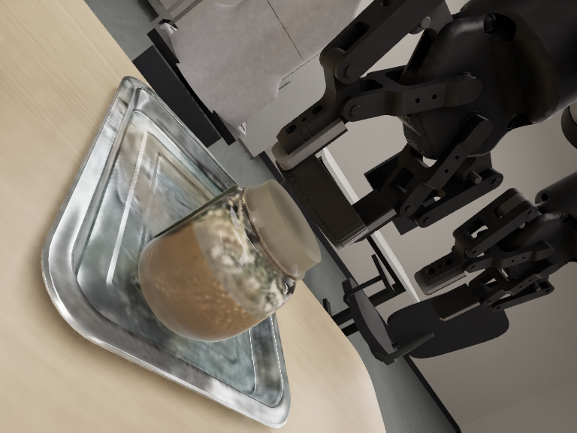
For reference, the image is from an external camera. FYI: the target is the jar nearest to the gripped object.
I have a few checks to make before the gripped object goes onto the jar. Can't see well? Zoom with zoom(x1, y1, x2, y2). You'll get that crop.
zoom(220, 110, 420, 310)
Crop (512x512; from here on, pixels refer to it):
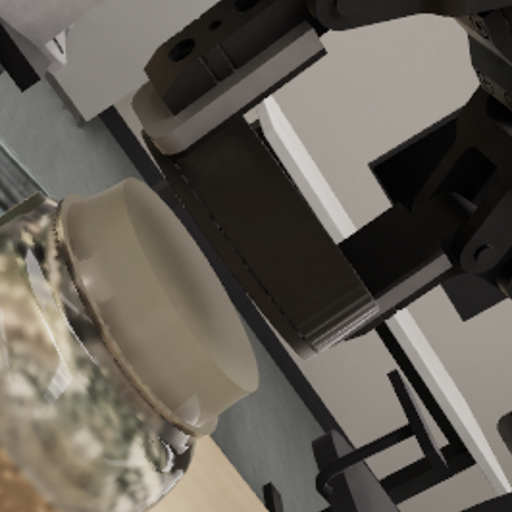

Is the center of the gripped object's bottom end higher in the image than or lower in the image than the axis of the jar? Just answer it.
higher

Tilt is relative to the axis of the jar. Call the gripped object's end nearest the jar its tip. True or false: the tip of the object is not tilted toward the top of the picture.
True

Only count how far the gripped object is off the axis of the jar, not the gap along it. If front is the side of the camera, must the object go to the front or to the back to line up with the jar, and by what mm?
To the front, 4.4 mm.

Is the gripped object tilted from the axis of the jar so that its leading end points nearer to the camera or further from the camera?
nearer

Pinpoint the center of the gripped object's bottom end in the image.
(224, 245)

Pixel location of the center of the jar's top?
(193, 282)

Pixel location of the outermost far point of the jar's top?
(213, 269)

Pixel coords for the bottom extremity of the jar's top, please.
(258, 388)

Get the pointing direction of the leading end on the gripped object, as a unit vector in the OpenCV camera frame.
[-0.80, 0.58, 0.13]

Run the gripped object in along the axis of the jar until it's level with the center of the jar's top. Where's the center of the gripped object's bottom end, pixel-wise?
(189, 266)

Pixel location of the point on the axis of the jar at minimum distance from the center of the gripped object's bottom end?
(230, 260)
